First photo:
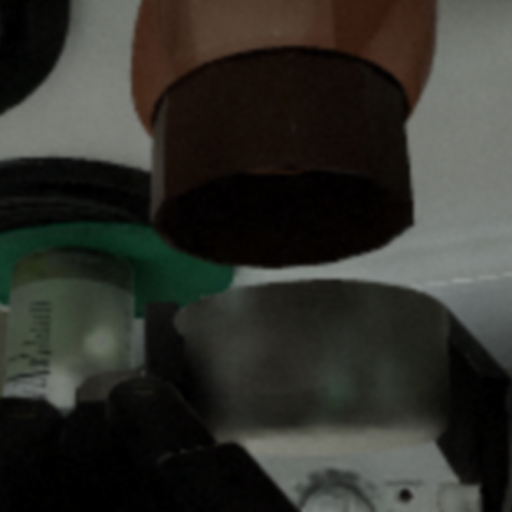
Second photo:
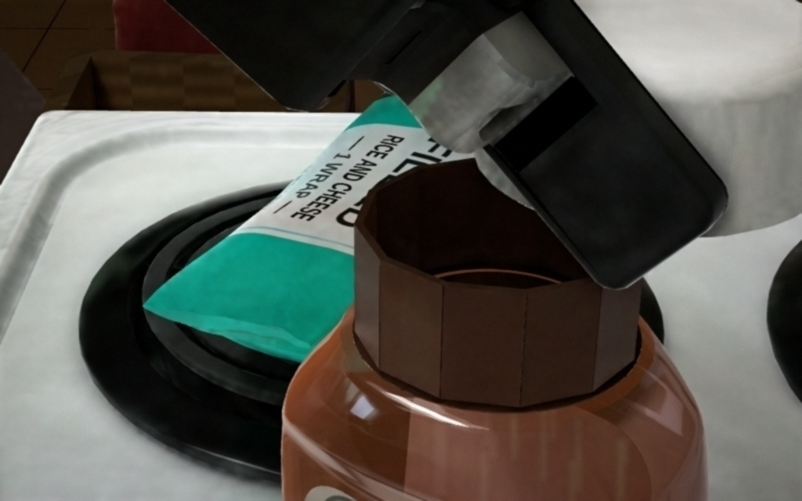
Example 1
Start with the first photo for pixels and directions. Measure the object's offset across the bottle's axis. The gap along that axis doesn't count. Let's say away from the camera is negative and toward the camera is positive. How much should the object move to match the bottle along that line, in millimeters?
+21.7 mm
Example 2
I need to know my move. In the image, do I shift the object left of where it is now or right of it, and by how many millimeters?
Left of it, 3.9 mm
